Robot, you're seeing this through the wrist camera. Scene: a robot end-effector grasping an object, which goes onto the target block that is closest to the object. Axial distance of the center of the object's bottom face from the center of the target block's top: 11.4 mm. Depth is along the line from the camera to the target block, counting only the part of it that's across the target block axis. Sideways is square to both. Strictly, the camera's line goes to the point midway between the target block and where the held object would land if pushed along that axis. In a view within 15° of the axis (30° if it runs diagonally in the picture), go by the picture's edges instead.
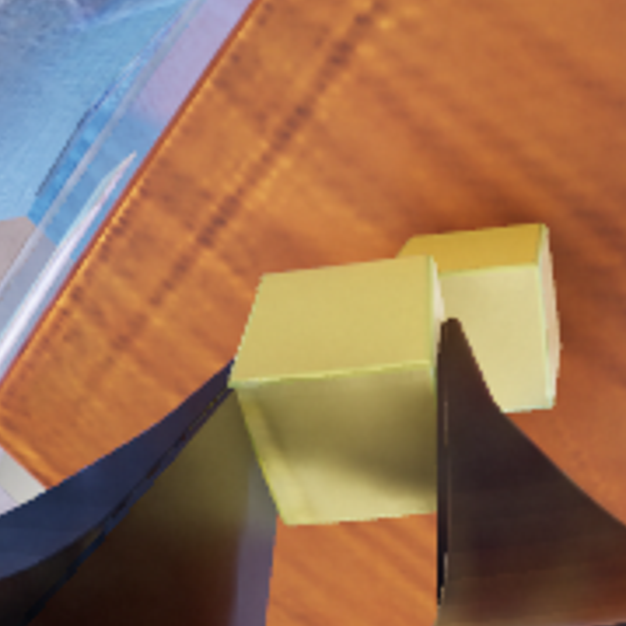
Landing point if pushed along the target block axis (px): (378, 313)
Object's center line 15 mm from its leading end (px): (357, 392)

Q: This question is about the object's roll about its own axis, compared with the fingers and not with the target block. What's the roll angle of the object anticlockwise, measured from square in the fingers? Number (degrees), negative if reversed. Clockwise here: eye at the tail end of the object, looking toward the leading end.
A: 2
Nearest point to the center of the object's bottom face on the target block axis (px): (457, 371)

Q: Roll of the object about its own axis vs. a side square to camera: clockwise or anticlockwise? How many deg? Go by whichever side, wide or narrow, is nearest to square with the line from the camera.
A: 16 degrees anticlockwise
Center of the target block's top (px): (466, 345)

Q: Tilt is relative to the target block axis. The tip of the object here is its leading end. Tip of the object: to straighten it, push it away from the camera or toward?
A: Away

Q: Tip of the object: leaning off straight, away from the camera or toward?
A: Toward
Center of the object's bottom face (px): (364, 336)
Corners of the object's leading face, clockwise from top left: (260, 272), (432, 248), (460, 392), (304, 411)

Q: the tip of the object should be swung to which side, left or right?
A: right

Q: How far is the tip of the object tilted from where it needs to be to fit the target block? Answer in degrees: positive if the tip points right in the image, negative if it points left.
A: -14°
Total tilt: 17 degrees
